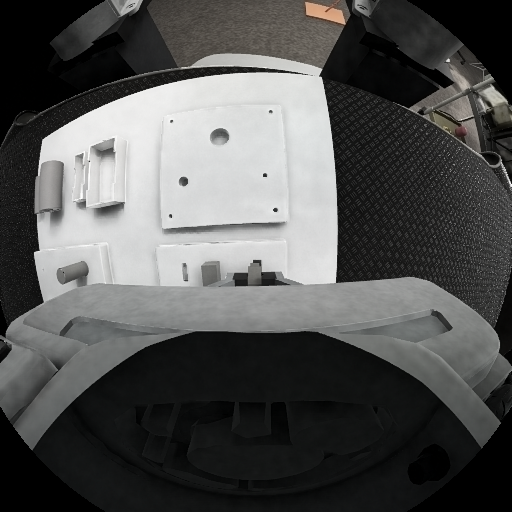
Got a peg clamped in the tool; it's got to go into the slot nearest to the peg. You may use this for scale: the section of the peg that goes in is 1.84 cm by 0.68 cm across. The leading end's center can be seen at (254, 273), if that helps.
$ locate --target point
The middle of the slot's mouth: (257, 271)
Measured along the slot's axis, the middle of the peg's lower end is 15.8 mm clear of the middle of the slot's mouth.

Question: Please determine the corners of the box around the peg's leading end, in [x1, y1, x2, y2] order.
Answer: [250, 262, 259, 284]
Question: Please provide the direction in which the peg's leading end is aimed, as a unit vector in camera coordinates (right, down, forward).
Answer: [-0.01, -0.35, 0.94]
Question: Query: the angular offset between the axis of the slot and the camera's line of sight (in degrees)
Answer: 14
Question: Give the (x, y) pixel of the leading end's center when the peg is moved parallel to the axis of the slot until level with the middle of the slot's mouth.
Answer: (254, 269)
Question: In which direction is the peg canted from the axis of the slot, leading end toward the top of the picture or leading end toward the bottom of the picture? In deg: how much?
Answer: 10 degrees up
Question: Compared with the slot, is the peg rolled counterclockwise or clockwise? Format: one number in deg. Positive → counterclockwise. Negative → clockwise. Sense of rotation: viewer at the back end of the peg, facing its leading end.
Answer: -3
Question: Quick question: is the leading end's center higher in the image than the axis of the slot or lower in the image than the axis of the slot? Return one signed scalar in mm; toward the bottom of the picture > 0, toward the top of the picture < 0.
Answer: -2
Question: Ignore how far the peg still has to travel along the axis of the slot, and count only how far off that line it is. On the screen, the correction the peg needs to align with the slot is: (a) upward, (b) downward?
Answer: (b) downward
